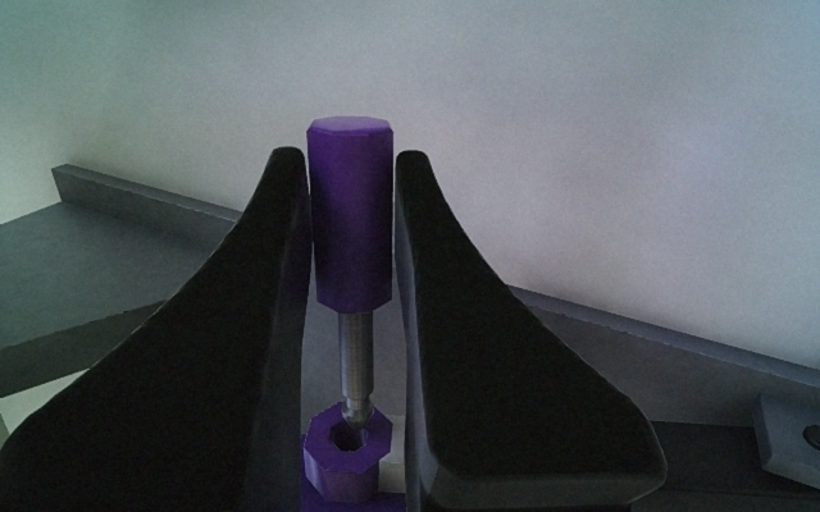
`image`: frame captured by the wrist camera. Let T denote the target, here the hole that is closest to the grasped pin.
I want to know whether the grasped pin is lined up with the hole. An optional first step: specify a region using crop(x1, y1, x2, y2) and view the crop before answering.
crop(250, 330, 420, 500)
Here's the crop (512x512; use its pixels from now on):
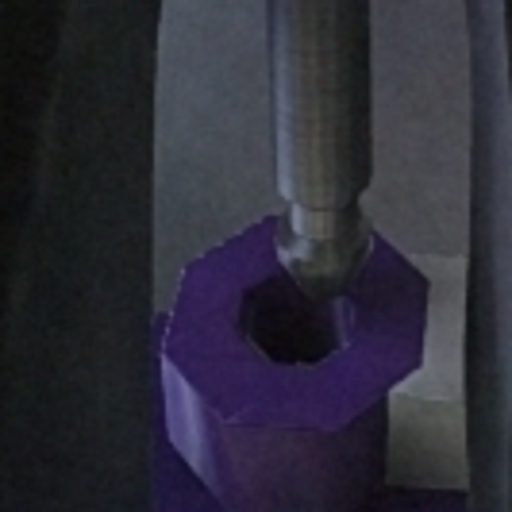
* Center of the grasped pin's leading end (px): (325, 284)
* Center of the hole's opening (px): (300, 316)
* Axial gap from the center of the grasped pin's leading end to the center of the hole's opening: 3 mm
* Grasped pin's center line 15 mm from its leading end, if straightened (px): (323, 151)
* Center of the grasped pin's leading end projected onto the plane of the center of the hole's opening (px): (326, 312)
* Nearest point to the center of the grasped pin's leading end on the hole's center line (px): (299, 287)
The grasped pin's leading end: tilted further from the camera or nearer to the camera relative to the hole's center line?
Nearer
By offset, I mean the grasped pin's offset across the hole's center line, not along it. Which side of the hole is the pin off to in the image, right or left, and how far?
Right, 2 mm
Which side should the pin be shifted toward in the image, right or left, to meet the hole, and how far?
Left, 2 mm
